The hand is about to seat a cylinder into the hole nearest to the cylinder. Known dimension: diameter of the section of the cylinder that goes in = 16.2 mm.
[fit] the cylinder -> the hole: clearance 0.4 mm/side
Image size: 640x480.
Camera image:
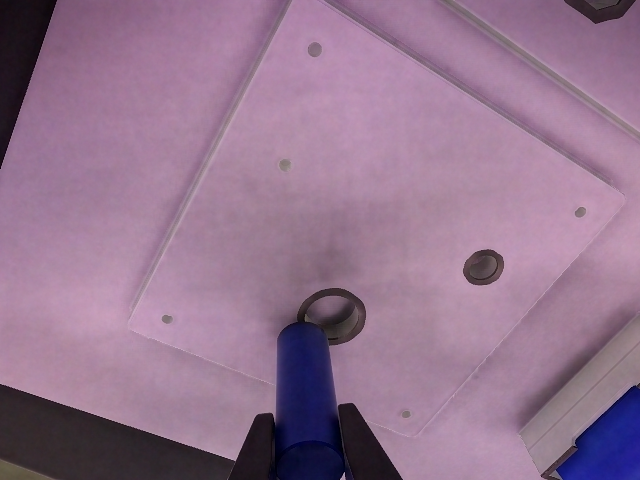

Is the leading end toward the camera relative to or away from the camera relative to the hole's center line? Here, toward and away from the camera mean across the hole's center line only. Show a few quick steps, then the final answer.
Leading end at [302, 342], hole at [331, 318]
Gap along the axis ≈ 2.8 mm
Pushed straight in, it lands at [302, 336]
Its miss has a component of 14.9 px away from the camera
Scale that way ≈ 2.54 px/mm
Offset = 14.9 / 2.54 = 5.9 mm
So: away
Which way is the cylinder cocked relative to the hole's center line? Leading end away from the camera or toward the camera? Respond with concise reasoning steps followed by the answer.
If it were straight, the cylinder would be seen about 39° from end-on
It's seen about 34° from end-on
Its tail end leans 39 - 34 = 5° toward the camera, so its leading end points away from the camera
So: away
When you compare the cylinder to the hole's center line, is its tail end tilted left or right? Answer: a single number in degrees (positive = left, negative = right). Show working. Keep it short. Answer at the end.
Leading end at [302, 342]
30 mm back along its center line: [306, 408]
If it were straight, that would be at [307, 414]
The difference has a component of 0.3 px left
At about 3.81 px/mm, that's 0.3 / 3.81 = 0.1 mm
Its tail end leans asin(0.1 / 30) = 0° that way
So: 0
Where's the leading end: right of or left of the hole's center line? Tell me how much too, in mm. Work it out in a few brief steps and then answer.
Leading end at [302, 342], hole at [331, 318]
Gap along the axis ≈ 2.8 mm
Pushed straight in, it lands at [302, 336]
Its miss has a component of 31.6 px left
Scale that way ≈ 3.15 px/mm
Offset = 31.6 / 3.15 = 10.0 mm
So: left, 10.0 mm
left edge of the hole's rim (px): [304, 321]
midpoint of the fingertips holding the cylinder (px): [300, 421]
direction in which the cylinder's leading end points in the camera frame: [-0.06, -0.39, 0.92]
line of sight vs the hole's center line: 36°
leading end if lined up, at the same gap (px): [332, 323]
